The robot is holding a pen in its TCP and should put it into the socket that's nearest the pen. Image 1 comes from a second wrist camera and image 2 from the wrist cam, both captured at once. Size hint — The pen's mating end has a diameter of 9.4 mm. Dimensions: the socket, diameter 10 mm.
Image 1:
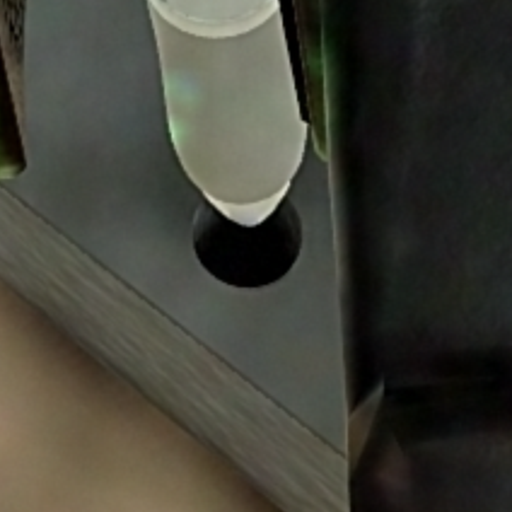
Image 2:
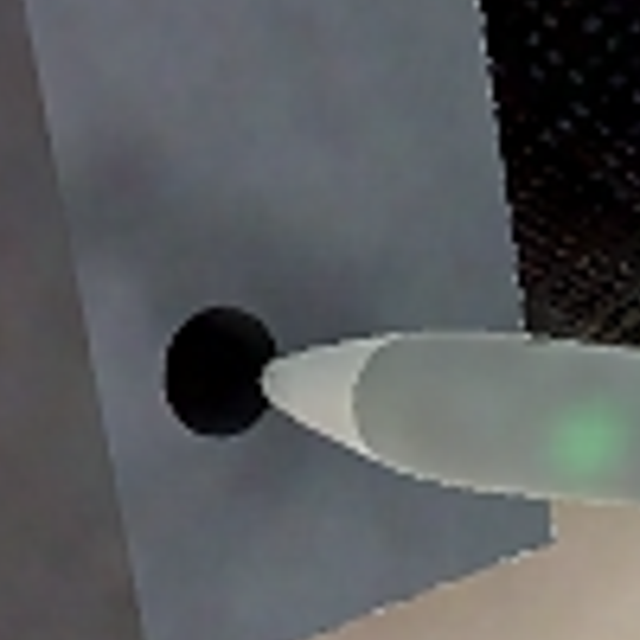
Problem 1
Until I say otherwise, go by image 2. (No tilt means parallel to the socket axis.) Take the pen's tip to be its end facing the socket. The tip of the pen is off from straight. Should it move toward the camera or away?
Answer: toward
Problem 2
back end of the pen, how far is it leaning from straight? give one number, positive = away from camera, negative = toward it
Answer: -5.1°
